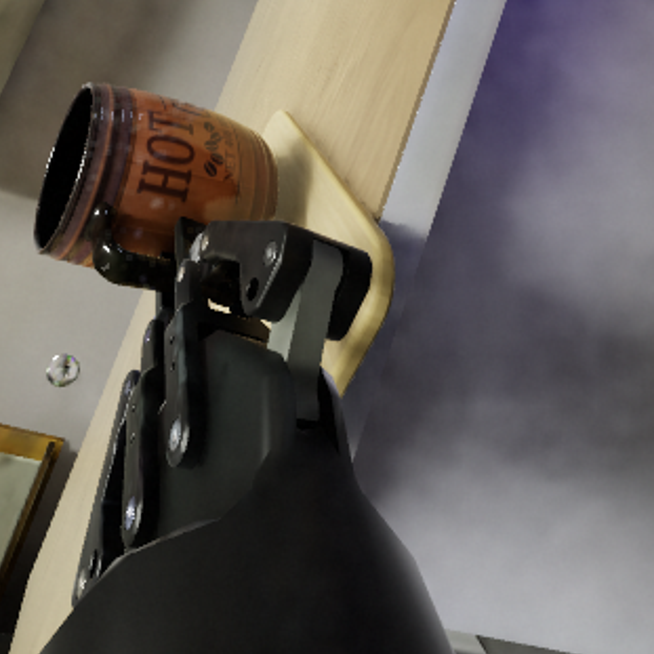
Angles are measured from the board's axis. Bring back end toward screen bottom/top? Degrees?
Toward screen top, 6°
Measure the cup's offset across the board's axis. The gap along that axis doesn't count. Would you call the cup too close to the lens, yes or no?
Yes
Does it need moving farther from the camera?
Yes.
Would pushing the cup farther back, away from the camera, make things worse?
No
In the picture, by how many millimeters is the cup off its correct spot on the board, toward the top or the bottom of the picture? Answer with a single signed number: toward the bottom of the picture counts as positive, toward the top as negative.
-24 mm
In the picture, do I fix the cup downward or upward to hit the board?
Fix it downward in the picture.
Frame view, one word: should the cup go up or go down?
down
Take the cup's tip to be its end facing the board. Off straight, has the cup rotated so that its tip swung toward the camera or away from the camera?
Away from the camera
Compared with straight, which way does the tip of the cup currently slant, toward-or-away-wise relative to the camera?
Away from the camera
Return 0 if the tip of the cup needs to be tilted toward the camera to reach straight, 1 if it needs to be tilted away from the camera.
0
